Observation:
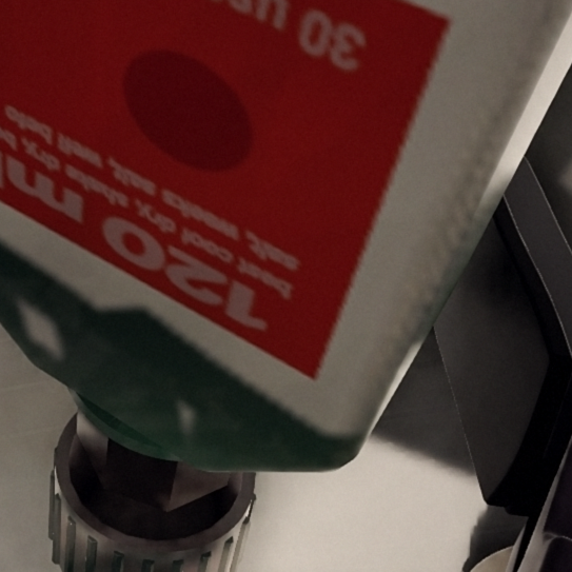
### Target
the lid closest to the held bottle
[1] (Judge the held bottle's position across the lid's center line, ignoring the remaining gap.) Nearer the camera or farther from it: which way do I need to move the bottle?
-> Nearer the camera.

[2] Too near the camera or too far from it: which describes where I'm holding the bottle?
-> Too far from it.

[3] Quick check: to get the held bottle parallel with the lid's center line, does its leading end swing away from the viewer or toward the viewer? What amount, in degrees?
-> 10.1 degrees toward

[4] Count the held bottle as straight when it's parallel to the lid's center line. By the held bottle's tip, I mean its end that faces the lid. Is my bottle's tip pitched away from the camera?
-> Yes.

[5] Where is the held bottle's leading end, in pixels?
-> (161, 430)

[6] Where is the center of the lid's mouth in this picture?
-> (155, 463)

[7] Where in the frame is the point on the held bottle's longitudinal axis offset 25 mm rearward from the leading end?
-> (177, 338)

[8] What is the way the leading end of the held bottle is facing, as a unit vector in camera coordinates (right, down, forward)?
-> [-0.07, 0.68, 0.73]

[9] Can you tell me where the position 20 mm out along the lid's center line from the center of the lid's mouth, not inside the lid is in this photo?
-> (168, 374)

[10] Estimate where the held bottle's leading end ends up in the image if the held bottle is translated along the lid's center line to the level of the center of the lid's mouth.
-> (157, 454)

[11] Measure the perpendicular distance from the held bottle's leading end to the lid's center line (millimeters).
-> 1.6
